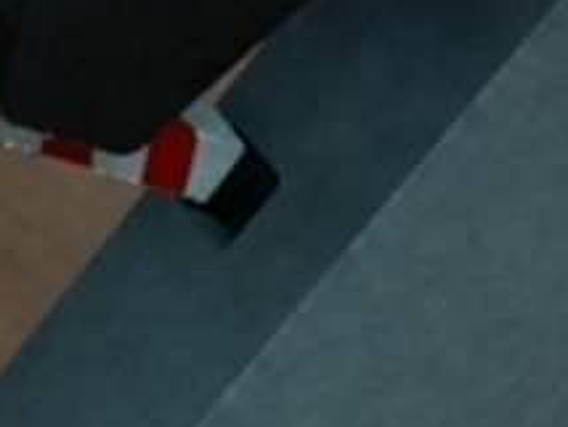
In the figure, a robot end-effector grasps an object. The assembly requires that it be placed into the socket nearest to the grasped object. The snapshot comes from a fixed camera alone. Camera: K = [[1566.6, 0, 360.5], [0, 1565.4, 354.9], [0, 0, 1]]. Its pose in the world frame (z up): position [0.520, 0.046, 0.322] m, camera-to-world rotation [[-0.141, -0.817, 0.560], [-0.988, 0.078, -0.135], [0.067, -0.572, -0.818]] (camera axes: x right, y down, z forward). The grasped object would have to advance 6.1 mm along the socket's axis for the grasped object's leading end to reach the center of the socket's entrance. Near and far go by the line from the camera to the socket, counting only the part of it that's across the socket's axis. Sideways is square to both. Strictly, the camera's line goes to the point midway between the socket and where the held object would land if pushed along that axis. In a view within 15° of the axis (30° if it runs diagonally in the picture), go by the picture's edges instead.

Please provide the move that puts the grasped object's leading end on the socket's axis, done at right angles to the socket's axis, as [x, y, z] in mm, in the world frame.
[0.3, 2.2, -1.9]
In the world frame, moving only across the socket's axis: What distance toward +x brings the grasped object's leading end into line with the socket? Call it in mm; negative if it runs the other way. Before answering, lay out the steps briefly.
Move toward the bottom of the picture ≈ 2.1 mm, along [-0.63, 0.51, -0.59]
Move further from the camera ≈ 2.0 mm, along [0.76, 0.57, -0.31]
x: 2.1 × -0.63 + 2.0 × 0.76 = 0.2 mm
Final answer: 0.2
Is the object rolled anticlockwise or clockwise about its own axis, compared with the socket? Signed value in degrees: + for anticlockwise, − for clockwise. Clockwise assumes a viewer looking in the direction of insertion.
-4
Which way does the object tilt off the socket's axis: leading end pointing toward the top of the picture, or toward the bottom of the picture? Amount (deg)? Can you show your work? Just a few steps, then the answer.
Leading end at x=210, y=154
10 mm back along its center line: x=128, y=128
If it were straight, that would be at x=134, y=115
The difference has a component of 13.7 px toward the bottom of the picture
At about 11.88 px/mm, that's 13.7 / 11.88 = 1.2 mm
Its back end leans asin(1.2 / 10) = 7° that way, so its leading end points toward the top of the picture
Final answer: 7° up
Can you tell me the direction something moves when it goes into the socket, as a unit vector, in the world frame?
[0.18, -0.64, -0.74]
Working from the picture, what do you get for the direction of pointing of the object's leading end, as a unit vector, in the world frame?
[0.25, -0.70, -0.67]
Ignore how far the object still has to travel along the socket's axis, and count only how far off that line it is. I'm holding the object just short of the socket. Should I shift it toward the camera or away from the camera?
I should shift it away from the camera.
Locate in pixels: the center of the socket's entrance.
x=227, y=188
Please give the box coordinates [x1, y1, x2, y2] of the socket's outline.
[174, 122, 284, 256]
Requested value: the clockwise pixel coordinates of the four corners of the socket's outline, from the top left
x=234, y=122, x=284, y=180, x=221, y=256, x=174, y=197
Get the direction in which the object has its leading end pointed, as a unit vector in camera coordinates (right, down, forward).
[0.61, 0.13, 0.78]
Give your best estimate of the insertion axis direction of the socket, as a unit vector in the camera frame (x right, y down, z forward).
[0.56, 0.23, 0.80]
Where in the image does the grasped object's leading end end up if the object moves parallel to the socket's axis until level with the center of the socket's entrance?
x=252, y=176
